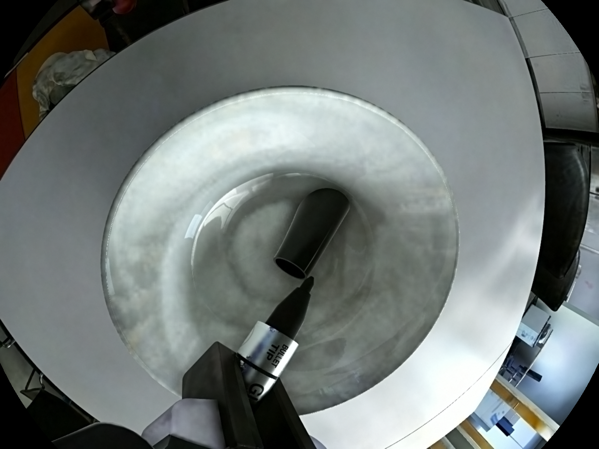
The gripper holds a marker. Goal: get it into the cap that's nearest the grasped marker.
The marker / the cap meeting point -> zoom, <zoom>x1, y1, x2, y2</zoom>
<zoom>270, 240, 390, 360</zoom>
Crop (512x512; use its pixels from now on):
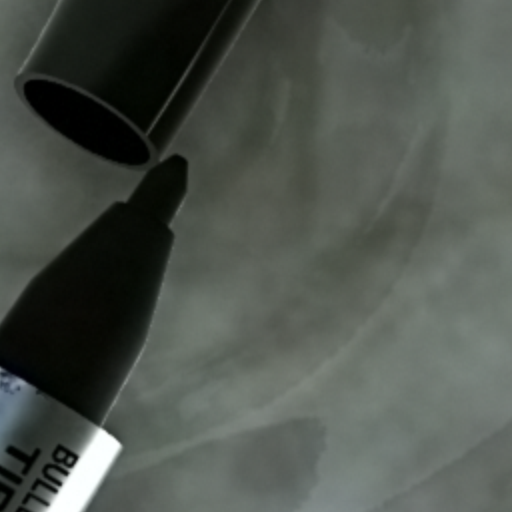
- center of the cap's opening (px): x=85, y=123
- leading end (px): x=181, y=156
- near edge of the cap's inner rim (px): x=95, y=100
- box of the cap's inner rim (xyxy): [23, 79, 149, 164]
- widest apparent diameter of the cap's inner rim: 146 px
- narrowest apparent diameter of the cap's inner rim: 46 px
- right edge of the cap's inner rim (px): x=148, y=160
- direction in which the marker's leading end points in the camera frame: [0.49, -0.70, 0.53]
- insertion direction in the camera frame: [0.48, -0.73, 0.49]
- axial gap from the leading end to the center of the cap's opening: 0.9 mm
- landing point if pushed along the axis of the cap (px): x=186, y=148
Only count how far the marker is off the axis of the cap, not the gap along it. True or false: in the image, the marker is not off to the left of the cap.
True
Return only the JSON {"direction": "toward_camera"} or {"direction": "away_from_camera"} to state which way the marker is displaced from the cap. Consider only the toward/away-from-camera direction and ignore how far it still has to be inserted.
{"direction": "toward_camera"}
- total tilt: 2.8°
